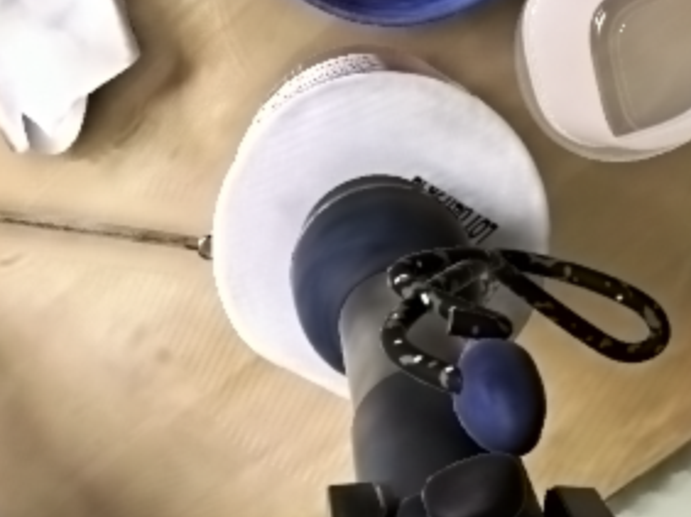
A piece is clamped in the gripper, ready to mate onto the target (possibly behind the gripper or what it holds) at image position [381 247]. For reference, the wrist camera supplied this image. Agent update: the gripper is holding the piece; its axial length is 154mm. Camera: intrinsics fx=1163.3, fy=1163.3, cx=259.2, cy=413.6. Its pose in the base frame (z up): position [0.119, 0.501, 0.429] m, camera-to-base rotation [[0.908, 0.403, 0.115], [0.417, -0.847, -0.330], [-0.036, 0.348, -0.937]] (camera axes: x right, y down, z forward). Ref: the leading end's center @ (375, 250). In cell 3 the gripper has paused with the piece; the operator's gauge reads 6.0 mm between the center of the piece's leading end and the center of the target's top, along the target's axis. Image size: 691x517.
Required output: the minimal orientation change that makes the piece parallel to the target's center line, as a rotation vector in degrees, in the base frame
[-5, -4, 0]
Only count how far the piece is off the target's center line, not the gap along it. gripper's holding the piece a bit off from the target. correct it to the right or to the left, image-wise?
to the right
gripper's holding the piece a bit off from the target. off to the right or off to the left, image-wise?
to the left
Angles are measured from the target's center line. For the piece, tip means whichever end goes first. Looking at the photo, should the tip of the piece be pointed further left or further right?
It should be pointed further right.
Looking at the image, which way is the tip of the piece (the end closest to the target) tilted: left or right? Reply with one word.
left
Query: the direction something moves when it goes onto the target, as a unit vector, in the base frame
[0.00, 0.00, -1.00]
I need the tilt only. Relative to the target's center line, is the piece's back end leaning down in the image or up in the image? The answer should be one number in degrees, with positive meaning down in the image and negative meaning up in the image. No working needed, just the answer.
6.2
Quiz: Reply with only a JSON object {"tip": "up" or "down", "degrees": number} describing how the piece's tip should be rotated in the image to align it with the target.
{"tip": "down", "degrees": 6.2}
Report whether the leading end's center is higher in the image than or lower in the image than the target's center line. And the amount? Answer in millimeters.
Higher, 0.6 mm
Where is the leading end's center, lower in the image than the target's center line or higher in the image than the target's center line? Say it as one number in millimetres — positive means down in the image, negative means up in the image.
-0.6
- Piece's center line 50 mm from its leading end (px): (396, 327)
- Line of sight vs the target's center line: 12.8°
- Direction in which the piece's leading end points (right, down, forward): [0.00, -0.45, 0.89]
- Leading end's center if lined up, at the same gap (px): (382, 253)
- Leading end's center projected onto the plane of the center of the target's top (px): (374, 245)
